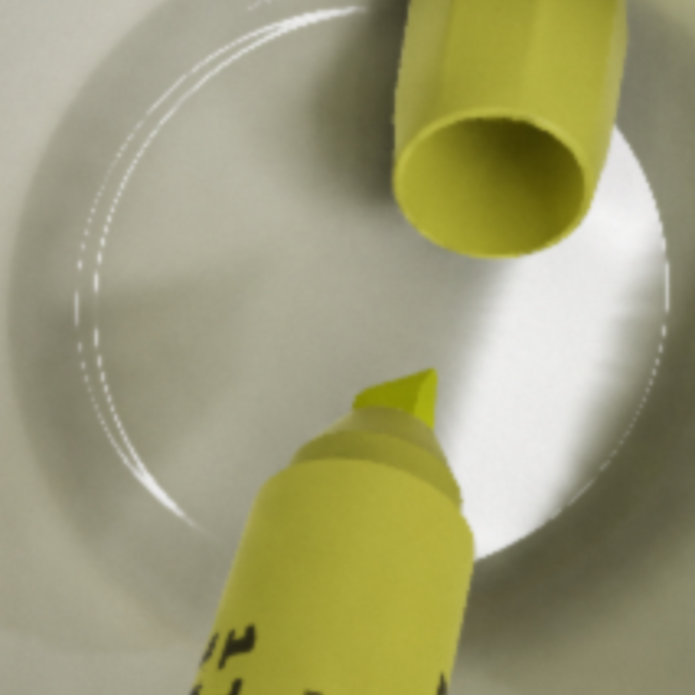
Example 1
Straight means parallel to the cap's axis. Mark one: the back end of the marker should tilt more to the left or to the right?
right
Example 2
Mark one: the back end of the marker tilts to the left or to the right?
left
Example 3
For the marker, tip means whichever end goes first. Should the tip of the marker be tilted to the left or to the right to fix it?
The tip should be tilted to the left.
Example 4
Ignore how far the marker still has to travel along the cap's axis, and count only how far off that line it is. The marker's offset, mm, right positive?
-3.7 mm
